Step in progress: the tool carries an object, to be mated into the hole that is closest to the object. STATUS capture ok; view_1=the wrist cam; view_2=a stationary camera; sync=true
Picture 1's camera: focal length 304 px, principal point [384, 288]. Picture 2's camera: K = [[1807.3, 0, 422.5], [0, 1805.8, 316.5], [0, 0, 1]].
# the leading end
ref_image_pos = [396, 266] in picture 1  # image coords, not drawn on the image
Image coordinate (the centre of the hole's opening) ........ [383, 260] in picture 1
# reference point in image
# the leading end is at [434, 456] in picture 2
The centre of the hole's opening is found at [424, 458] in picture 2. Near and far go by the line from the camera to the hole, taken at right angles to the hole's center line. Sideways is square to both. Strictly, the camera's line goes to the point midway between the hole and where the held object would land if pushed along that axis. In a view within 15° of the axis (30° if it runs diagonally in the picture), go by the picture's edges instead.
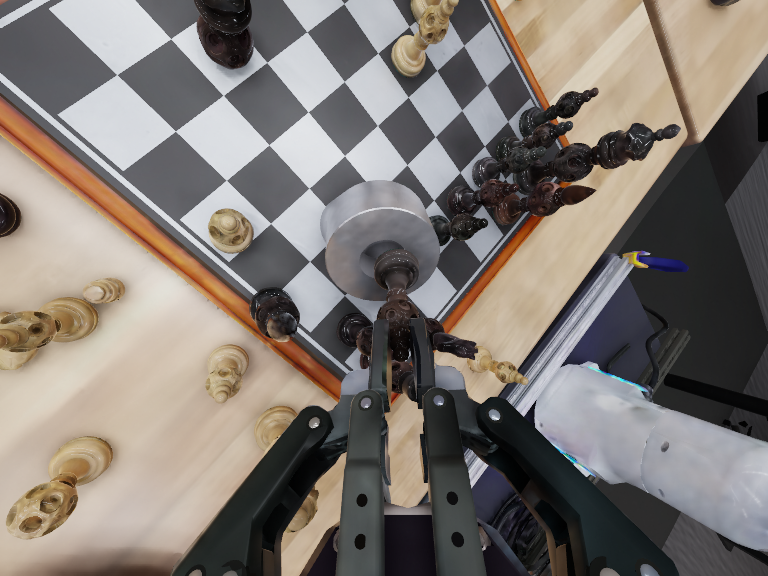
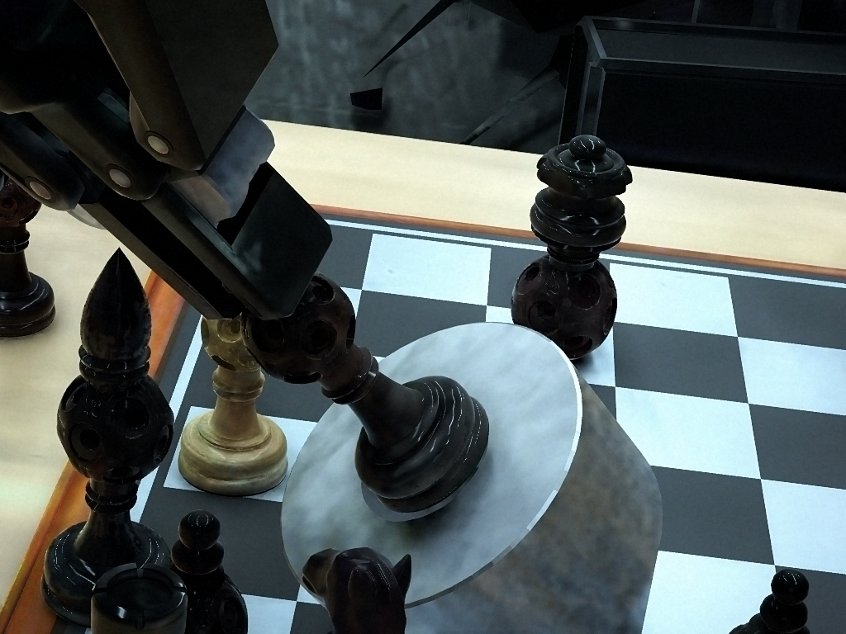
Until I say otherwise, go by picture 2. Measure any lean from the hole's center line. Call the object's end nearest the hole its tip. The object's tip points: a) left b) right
b
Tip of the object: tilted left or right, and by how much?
Right by 3.1°
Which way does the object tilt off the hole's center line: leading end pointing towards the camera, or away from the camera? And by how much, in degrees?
Towards, 5.1 degrees
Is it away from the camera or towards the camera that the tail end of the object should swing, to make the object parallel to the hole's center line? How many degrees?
Towards, 5.1 degrees
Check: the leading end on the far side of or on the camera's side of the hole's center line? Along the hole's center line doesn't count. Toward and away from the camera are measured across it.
Camera's side
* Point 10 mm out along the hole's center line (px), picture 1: [385, 270]
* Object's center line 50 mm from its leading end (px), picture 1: [399, 327]
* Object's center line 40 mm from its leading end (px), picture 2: [313, 339]
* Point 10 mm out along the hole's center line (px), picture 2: [399, 431]
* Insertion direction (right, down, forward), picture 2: [0.51, 0.61, 0.61]
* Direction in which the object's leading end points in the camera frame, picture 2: [0.59, 0.61, 0.54]
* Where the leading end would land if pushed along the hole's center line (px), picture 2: [447, 470]
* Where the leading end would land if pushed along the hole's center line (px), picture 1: [395, 261]
